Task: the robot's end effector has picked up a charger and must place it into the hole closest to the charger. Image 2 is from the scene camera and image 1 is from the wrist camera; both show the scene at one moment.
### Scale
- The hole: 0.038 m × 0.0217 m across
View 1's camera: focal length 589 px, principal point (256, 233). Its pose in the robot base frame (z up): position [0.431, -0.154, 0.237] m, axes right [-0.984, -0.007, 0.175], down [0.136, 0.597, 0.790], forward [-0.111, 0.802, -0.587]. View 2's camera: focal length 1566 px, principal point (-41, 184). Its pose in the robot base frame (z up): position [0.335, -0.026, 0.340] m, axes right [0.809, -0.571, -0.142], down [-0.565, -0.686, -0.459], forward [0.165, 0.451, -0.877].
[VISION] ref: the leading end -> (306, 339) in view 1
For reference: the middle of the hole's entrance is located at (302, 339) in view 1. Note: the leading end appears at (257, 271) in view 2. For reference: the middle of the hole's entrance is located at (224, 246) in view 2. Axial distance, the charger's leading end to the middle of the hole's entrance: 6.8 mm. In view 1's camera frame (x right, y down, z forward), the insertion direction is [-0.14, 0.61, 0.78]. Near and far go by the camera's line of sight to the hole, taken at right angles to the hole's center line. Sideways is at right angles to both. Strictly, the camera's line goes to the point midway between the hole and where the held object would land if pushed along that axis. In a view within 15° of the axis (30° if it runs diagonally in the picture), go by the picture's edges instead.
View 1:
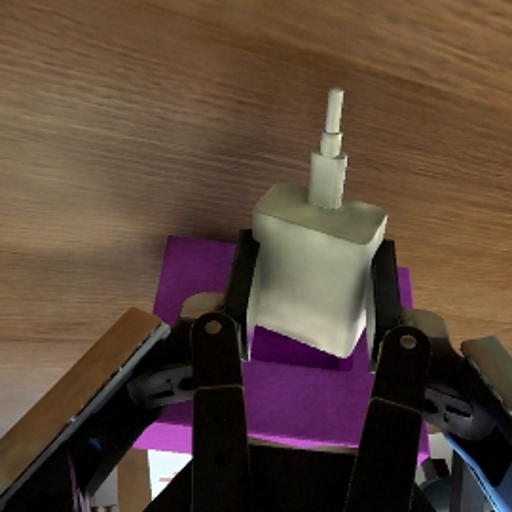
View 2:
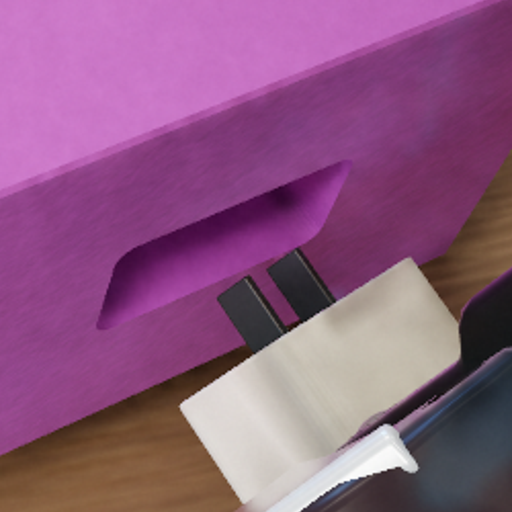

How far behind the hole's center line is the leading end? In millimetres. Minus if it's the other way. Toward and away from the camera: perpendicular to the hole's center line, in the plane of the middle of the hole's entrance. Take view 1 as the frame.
-3.3
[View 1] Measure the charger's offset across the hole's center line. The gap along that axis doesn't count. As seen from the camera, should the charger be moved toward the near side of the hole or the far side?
far
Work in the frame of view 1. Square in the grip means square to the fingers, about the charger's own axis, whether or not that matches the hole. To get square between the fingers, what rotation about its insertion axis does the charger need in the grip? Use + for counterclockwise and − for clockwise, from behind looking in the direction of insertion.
20.7°
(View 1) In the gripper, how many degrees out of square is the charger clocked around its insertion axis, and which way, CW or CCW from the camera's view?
20.7° CW
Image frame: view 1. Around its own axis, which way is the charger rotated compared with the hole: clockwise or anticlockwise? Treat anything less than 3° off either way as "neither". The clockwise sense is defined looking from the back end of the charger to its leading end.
Clockwise
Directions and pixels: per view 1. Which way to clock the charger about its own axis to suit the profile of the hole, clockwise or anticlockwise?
Anticlockwise
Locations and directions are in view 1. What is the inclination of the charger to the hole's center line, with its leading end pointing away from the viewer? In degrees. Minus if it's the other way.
-11.1
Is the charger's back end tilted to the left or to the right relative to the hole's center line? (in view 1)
Left
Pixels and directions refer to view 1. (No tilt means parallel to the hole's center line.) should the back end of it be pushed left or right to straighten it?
right
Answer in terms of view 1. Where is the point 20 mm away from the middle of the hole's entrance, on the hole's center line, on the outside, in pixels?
(314, 312)
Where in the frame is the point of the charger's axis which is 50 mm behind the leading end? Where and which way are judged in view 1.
(318, 227)
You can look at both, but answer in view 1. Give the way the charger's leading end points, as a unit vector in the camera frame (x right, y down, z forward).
[-0.02, 0.80, 0.61]
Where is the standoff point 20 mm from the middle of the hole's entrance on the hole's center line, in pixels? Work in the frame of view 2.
(306, 364)
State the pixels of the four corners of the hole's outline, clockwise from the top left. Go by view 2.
(118, 254), (359, 153), (316, 238), (92, 336)
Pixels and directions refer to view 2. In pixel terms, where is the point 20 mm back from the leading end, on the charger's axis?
(346, 399)
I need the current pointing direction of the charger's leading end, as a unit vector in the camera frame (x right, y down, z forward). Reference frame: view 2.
[-0.54, -0.82, 0.21]
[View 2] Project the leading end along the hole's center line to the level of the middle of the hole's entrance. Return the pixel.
(229, 232)
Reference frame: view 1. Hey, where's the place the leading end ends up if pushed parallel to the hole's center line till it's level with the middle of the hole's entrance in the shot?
(302, 348)
